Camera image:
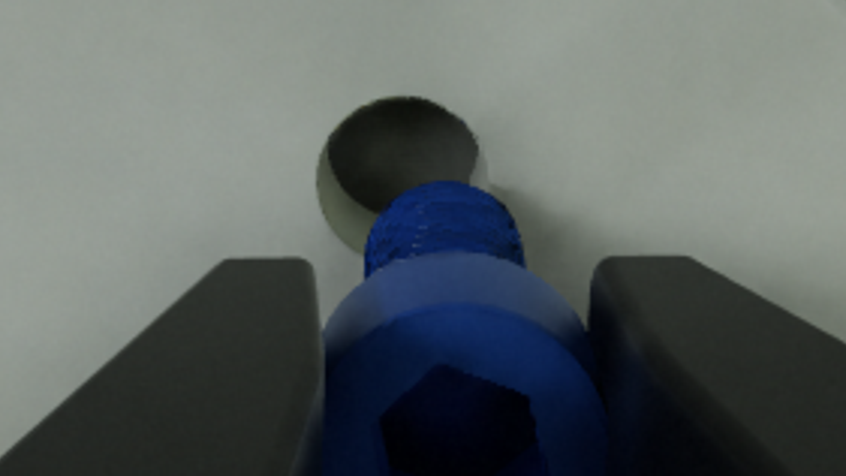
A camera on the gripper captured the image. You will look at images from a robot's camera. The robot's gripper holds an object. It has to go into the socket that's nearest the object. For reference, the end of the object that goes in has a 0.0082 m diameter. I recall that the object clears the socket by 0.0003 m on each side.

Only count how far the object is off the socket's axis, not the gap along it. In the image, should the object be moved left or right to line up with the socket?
Left
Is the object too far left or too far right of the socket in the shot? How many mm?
Right, 2.2 mm
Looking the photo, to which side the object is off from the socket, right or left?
Right
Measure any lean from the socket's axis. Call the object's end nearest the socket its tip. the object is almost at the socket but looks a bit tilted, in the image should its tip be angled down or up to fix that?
its tip should be angled down.
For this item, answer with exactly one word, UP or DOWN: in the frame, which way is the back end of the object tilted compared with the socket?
DOWN
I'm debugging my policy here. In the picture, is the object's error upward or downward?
Downward
